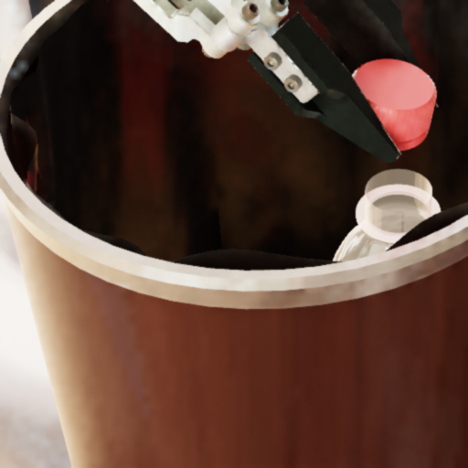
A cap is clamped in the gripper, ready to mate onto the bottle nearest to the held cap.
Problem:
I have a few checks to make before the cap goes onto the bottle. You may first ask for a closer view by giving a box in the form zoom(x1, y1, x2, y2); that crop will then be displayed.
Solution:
zoom(188, 60, 468, 340)
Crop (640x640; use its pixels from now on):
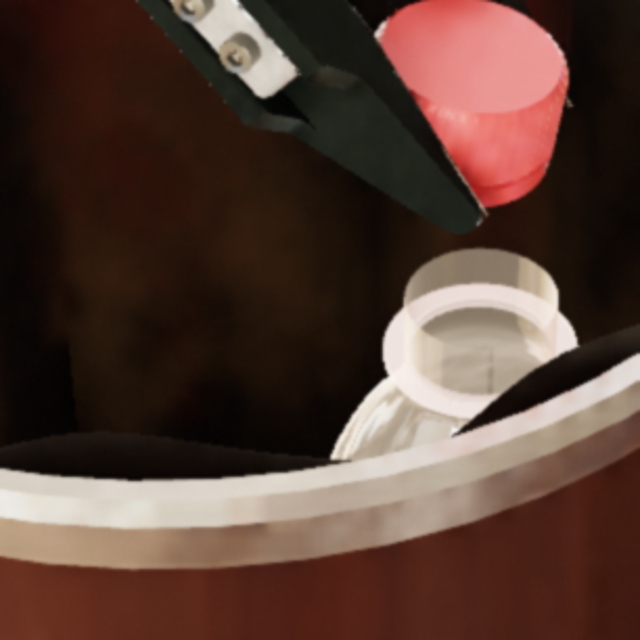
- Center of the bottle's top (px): (480, 346)
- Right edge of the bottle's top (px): (578, 347)
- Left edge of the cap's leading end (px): (353, 128)
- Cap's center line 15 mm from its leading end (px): (468, 66)
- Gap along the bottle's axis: 50 mm
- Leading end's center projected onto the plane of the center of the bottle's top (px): (447, 377)
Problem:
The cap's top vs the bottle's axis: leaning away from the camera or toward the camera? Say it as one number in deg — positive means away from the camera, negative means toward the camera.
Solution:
-2
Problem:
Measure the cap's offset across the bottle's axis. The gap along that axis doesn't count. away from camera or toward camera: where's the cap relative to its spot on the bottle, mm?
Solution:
toward camera, 8 mm
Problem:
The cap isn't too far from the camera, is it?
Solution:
No, it isn't.
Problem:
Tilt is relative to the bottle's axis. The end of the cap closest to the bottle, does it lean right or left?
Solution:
It leans left.
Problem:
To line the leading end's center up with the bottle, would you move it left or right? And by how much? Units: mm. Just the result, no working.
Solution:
Right, 5 mm
